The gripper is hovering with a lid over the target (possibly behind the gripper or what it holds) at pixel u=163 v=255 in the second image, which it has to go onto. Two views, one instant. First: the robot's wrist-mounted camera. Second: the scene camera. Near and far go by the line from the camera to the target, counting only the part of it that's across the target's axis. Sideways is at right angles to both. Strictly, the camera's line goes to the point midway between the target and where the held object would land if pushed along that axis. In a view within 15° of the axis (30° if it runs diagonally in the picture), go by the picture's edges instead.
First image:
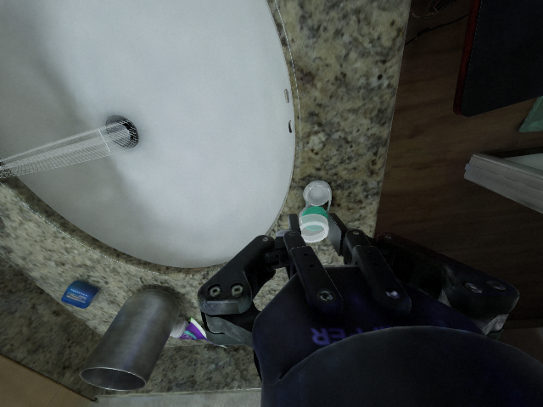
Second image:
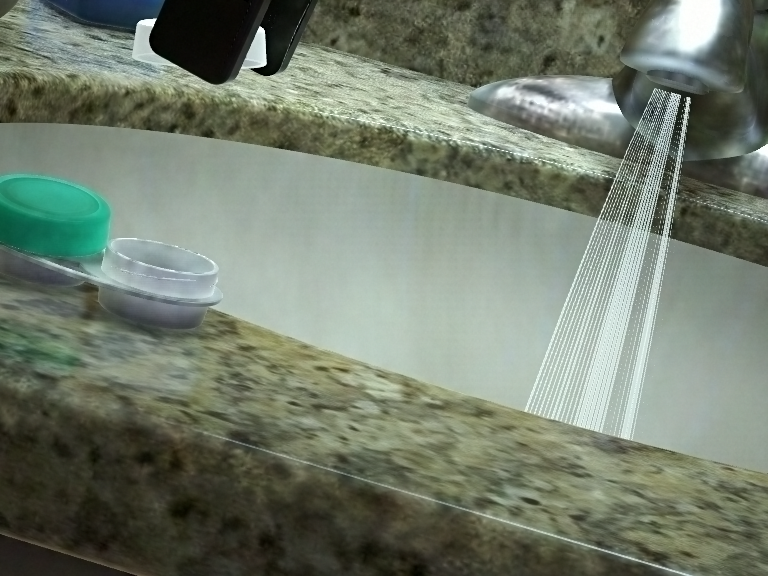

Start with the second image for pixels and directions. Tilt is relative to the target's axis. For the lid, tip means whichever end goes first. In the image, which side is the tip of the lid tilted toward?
Right
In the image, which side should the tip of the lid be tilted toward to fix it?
Left
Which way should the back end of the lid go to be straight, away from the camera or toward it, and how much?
Toward the camera, 4 degrees.
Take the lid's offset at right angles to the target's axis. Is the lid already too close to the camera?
No
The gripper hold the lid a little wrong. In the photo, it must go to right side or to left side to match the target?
Right side
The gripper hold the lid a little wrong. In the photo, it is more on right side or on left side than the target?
Left side
